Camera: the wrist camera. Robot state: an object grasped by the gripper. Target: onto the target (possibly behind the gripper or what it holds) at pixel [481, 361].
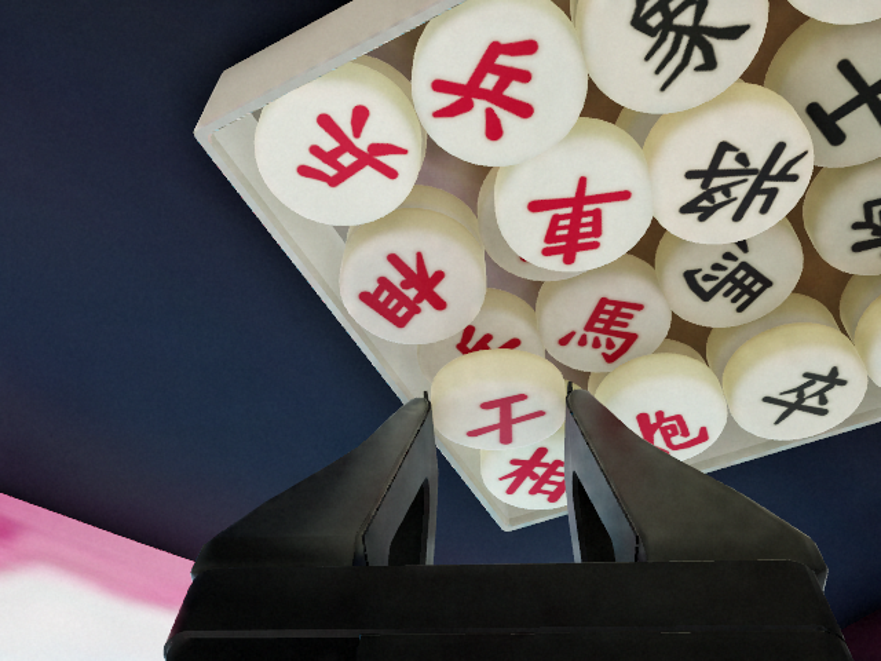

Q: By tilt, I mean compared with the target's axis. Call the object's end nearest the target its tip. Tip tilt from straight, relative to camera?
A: 14° toward the camera.

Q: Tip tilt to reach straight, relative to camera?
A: 14° away from the camera.
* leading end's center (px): (497, 381)
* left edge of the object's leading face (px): (431, 384)
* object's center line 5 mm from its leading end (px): (498, 403)
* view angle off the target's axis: 43°
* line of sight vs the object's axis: 58°
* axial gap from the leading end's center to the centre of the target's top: 6 mm
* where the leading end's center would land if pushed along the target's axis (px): (496, 360)
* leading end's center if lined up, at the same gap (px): (481, 383)
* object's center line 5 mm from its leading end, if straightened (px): (498, 399)
